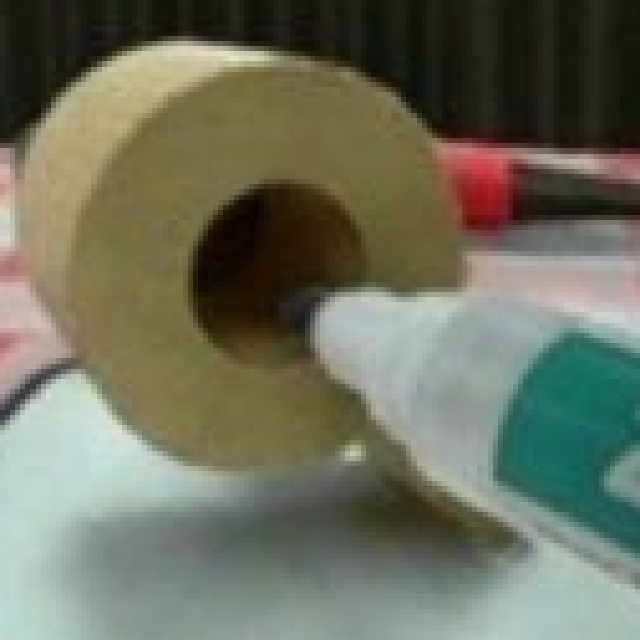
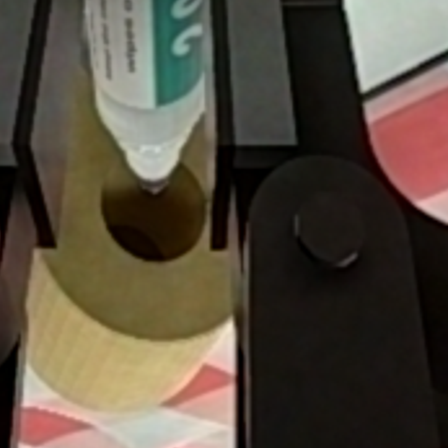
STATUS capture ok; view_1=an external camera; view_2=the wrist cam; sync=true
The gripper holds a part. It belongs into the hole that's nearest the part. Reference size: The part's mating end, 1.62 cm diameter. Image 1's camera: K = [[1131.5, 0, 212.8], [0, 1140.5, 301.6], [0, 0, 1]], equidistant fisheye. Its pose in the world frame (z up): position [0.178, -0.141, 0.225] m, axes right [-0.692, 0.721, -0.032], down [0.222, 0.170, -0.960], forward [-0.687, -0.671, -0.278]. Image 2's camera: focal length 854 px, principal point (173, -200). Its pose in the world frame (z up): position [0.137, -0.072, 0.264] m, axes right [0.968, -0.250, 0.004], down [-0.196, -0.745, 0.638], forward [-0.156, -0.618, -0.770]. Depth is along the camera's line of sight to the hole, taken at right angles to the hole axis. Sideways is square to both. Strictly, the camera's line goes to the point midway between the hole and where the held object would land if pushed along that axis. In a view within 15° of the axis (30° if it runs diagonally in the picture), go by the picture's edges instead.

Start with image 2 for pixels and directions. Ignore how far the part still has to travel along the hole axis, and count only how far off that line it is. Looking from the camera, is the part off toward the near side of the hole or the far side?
Far side

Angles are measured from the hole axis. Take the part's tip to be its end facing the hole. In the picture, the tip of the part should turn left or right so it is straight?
left

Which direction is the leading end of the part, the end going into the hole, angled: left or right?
right

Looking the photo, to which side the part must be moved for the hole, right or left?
Right

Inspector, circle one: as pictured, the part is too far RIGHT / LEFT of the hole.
Left
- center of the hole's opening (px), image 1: (280, 276)
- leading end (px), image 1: (284, 302)
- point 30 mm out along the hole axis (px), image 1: (430, 374)
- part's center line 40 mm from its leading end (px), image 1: (610, 449)
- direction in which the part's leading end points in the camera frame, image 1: [-0.53, -0.26, 0.81]
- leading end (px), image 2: (154, 188)
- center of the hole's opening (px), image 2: (154, 204)
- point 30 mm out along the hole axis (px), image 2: (199, 110)
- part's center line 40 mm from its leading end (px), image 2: (148, 40)
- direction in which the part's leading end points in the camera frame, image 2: [0.01, 0.80, 0.61]
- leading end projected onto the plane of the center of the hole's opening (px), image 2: (153, 190)
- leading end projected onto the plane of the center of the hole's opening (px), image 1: (282, 300)
